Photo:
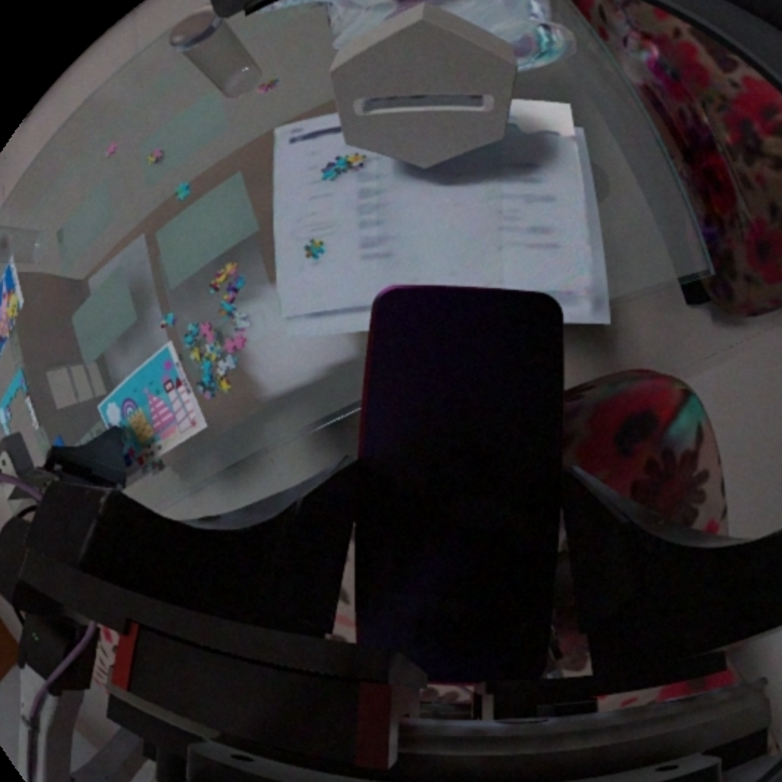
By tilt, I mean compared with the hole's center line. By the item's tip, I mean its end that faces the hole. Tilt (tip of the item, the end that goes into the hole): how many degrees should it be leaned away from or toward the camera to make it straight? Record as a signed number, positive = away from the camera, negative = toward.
4°
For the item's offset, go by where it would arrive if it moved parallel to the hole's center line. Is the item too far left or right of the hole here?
right
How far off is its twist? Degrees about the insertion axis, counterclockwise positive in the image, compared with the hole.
+2
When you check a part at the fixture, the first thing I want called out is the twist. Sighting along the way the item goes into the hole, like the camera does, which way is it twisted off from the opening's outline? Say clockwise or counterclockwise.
counterclockwise
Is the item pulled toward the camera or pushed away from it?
pulled
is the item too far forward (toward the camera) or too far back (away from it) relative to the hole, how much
too far forward, 10.1 mm
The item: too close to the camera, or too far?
Too close
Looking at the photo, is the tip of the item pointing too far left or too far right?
It's pointing too far right.
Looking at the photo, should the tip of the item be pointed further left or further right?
It should be pointed further left.
